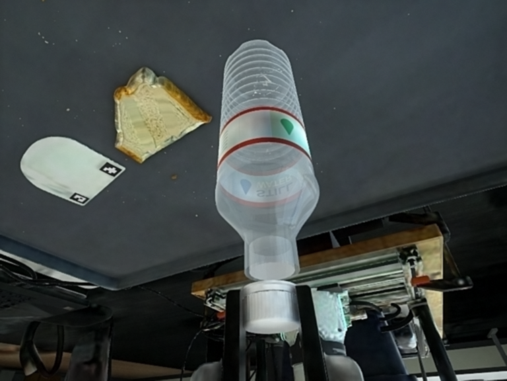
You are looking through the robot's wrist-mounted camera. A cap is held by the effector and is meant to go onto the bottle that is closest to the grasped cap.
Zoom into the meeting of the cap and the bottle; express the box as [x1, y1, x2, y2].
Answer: [200, 230, 310, 340]
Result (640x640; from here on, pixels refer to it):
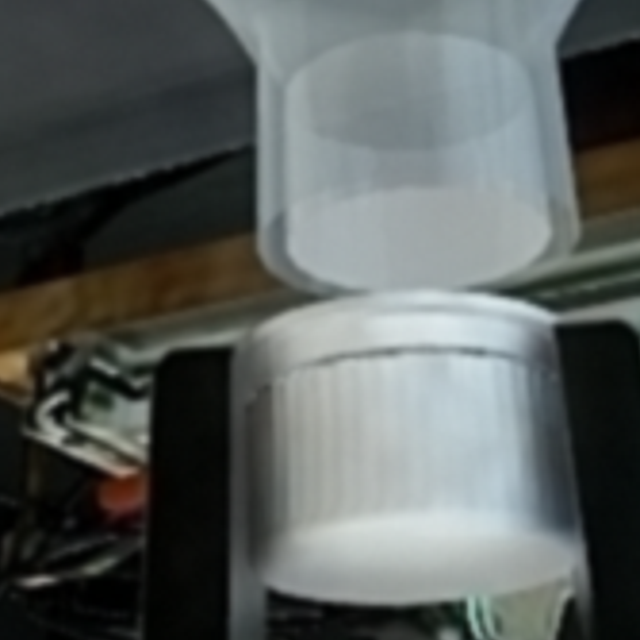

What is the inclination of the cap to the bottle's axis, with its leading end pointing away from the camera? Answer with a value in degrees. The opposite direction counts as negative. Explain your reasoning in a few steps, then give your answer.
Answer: If it were straight, the cap would be seen about 71° from end-on
It's seen about 72° from end-on
Its rear end leans 72 - 71 = 1° farther from the camera, so its leading end points closer to the camera
Answer: -1
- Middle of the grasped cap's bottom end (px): [403, 346]
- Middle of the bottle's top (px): [418, 243]
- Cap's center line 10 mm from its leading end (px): [411, 478]
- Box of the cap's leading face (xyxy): [233, 284, 573, 399]
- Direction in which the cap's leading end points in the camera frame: [-0.03, -0.79, 0.61]
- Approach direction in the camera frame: [-0.03, -0.78, 0.63]

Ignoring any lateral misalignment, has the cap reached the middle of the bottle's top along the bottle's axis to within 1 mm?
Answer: No
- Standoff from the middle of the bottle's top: 8.4 mm
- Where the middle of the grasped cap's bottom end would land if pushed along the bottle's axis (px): [396, 245]
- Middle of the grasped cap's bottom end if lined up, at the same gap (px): [425, 345]
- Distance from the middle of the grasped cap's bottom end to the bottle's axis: 1.8 mm
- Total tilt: 1 degree
